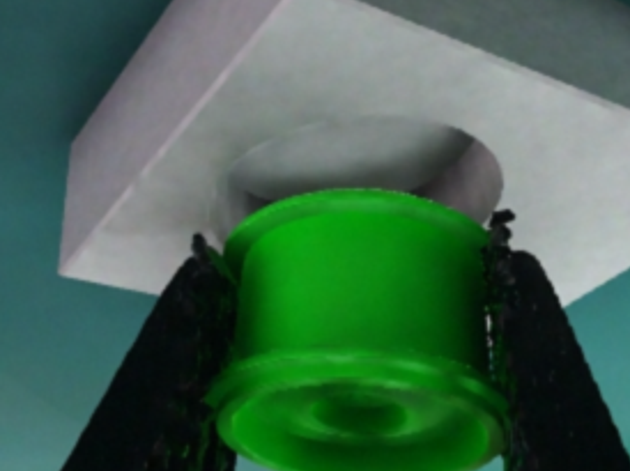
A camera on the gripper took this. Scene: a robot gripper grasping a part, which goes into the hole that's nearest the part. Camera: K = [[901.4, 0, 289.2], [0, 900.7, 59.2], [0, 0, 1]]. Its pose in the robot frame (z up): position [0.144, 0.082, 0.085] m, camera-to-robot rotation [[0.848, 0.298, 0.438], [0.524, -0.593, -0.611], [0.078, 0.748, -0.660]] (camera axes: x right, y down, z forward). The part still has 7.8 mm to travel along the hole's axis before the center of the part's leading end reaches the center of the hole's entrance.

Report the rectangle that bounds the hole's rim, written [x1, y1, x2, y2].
[207, 115, 503, 278]
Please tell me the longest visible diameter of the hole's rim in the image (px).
297
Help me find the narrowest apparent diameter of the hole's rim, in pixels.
160
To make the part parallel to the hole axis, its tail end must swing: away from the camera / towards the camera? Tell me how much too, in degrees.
2 degrees away
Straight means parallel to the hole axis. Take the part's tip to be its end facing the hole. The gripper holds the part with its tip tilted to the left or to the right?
The tip is tilted to the right.
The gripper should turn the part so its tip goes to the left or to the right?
So the tip goes to the left.
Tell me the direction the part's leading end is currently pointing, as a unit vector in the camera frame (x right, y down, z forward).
[0.07, -0.73, 0.68]
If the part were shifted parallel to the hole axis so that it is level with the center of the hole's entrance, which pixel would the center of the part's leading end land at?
(354, 205)
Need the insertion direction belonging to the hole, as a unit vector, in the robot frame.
[0.00, 0.00, -1.00]
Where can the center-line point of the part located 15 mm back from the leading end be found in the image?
(359, 376)
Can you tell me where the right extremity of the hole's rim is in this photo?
(503, 185)
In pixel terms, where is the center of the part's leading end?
(362, 259)
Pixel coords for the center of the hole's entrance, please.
(355, 206)
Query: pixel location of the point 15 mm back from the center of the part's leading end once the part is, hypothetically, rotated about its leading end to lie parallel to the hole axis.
(379, 378)
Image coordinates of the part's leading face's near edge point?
(351, 178)
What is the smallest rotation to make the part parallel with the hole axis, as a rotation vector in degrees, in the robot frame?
[-3, 8, 0]
